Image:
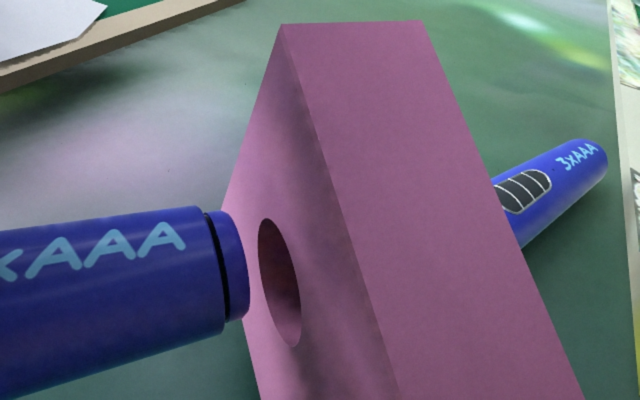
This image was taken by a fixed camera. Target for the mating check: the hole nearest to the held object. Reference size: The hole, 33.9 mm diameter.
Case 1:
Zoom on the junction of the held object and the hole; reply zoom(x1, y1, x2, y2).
zoom(10, 10, 400, 400)
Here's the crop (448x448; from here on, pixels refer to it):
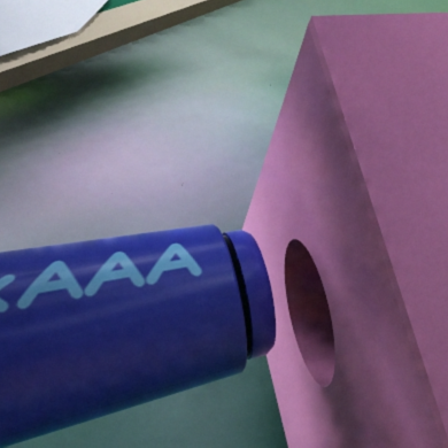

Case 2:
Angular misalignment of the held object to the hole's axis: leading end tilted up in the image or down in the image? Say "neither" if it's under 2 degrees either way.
neither

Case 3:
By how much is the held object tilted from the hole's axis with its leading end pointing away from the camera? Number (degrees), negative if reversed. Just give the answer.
+0.9

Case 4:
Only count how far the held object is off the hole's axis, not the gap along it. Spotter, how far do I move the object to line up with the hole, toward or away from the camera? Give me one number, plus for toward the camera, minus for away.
-2 mm

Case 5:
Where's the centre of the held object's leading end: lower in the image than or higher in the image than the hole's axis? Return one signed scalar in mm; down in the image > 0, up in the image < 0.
-7

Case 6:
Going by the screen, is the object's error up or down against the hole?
The error is up on the screen.

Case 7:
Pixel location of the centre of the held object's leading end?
[262, 289]

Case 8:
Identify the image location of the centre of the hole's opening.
[307, 312]

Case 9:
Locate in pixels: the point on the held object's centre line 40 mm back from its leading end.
[59, 334]

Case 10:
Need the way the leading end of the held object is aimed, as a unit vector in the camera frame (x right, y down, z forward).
[0.91, -0.16, 0.39]

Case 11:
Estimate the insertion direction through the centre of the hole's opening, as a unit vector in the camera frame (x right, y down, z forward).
[0.91, -0.16, 0.38]

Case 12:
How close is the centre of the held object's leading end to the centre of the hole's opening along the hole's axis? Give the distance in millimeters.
9 mm

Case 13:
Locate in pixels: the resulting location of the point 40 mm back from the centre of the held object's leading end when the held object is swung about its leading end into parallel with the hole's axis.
[59, 333]

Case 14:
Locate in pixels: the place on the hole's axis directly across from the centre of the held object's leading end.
[266, 321]

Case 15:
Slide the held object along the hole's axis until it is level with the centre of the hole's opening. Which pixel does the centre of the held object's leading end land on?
[303, 280]

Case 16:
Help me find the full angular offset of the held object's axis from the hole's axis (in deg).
1.0 degrees
